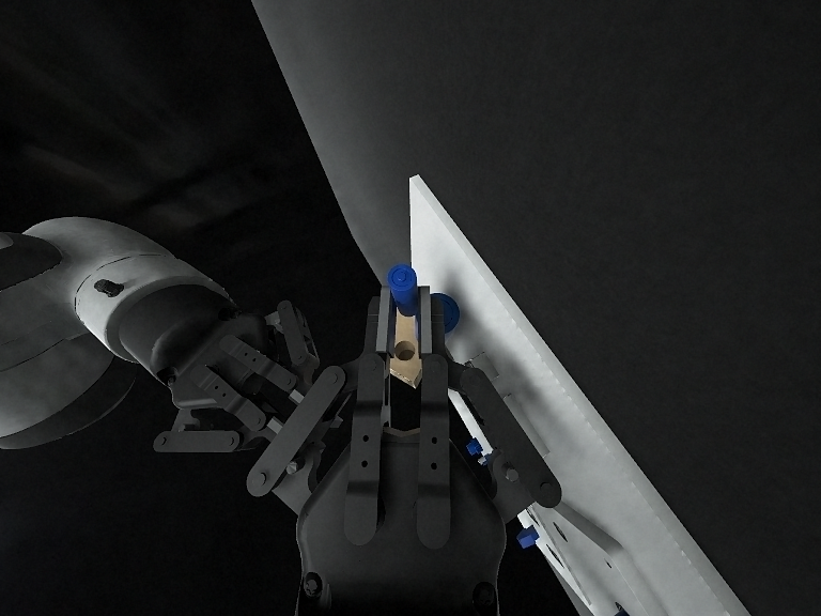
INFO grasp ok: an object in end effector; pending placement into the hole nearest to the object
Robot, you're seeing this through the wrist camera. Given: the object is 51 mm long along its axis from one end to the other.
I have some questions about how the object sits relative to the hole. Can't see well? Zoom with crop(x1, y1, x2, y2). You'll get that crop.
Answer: crop(330, 230, 480, 380)
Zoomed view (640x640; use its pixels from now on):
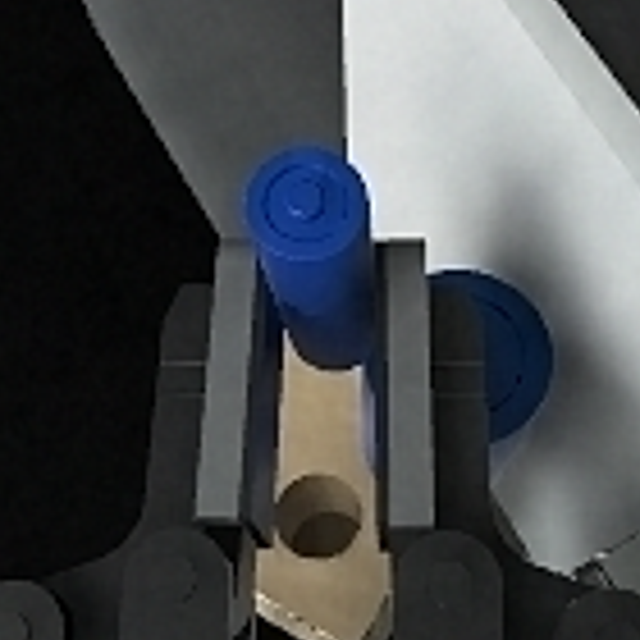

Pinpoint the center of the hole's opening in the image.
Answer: (318, 515)

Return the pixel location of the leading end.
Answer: (334, 330)

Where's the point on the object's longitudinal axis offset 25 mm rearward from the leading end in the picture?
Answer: (322, 277)

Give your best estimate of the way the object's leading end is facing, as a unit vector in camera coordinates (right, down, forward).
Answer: [0.06, 0.29, 0.96]

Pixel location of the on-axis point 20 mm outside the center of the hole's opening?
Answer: (309, 488)

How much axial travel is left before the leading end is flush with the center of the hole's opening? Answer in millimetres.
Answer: Hard to tell at this size: probably 64 to 88 mm. A closer look would settle it.

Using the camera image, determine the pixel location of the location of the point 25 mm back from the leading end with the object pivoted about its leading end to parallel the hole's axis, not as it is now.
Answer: (319, 250)

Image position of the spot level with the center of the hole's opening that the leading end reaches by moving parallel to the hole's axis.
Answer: (361, 479)

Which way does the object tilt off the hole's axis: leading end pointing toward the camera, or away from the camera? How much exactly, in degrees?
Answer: away, 9°

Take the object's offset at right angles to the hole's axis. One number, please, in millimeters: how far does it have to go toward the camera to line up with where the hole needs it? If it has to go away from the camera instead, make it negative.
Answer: +5.6 mm

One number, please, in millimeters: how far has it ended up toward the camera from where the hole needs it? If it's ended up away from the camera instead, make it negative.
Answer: -5.6 mm
